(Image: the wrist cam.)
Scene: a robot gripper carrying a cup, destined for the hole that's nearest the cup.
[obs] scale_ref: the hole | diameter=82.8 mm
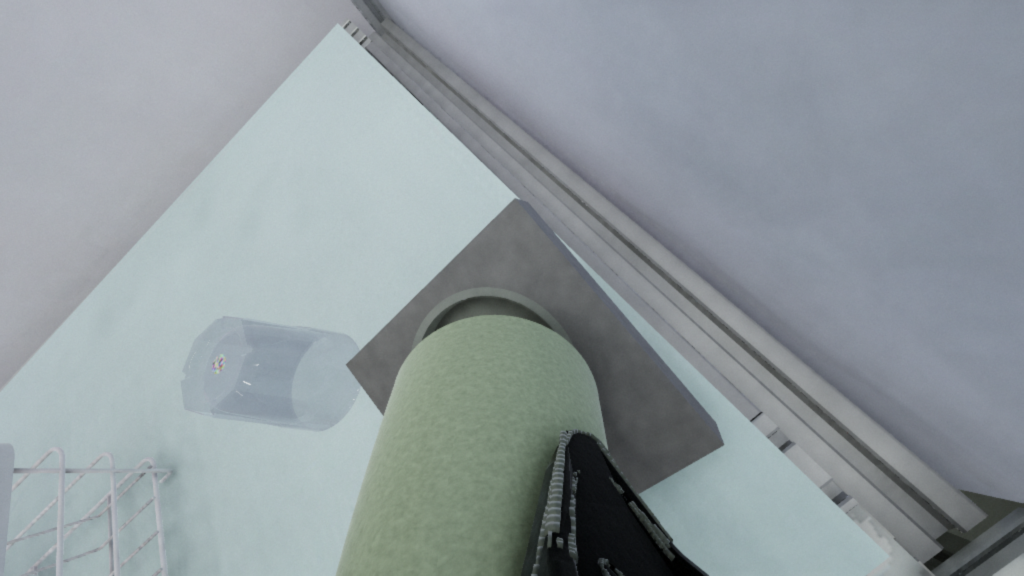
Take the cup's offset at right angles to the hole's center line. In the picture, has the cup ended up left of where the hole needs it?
No
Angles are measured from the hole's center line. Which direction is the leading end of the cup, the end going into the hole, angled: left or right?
left
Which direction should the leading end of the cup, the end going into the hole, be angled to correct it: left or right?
right
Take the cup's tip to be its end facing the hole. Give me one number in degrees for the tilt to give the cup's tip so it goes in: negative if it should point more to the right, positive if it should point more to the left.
-18°
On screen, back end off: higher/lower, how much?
Lower, 9°
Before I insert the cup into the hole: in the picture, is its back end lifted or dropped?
Dropped
